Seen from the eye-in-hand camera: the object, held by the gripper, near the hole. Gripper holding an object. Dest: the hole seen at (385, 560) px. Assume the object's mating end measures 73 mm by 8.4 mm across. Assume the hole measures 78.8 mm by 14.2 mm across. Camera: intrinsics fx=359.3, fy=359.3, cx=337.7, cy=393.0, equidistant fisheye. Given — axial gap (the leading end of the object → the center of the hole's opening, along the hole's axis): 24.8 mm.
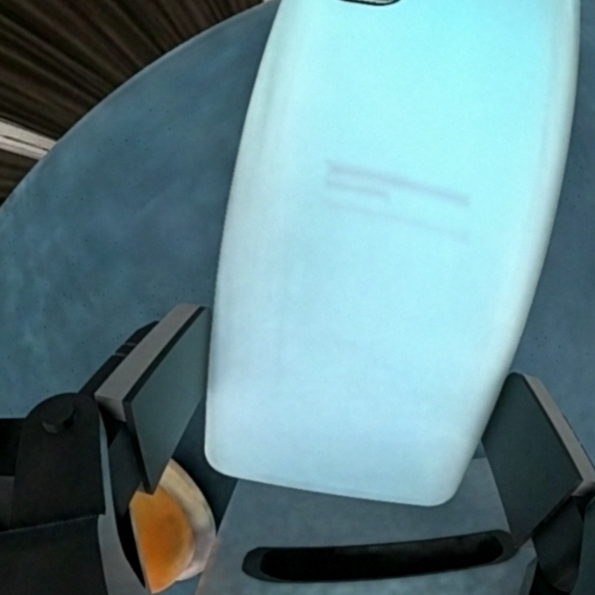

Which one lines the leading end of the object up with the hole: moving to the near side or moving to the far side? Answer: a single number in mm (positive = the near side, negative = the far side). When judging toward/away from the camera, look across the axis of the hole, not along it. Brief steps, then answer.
Leading end at (331, 490), hole at (385, 560)
Gap along the axis ≈ 24.8 mm
Pushed straight in, it lands at (335, 552)
Its miss has a component of 8.3 px to the far side
Scale that way ≈ 2.17 px/mm
Offset = 8.3 / 2.17 = 3.8 mm
=> 3.8
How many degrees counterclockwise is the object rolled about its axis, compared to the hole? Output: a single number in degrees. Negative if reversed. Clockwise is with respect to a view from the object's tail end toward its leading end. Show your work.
Across its leading end, its midline runs from (216, 470) to (440, 503)
Matched to the hole, that would run from (216, 471) to (440, 502)
So it's rolled about 1° clockwise
=> -1
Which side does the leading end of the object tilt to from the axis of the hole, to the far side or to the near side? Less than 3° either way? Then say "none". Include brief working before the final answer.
If it were straight, the object would be seen about 56° from end-on
It's seen about 50° from end-on
Its tail end leans 56 - 50 = 6° to the near side, so its leading end points to the far side
=> Far side
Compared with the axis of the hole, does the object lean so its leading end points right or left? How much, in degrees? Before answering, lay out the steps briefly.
Leading end at (331, 490)
50 mm back along its center line: (372, 317)
If it were straight, that would be at (322, 310)
The difference has a component of 50.3 px right
At about 4.36 px/mm, that's 50.3 / 4.36 = 11.5 mm
Its tail end leans asin(11.5 / 50) = 13° that way, so its leading end points left
=> Left, 13°
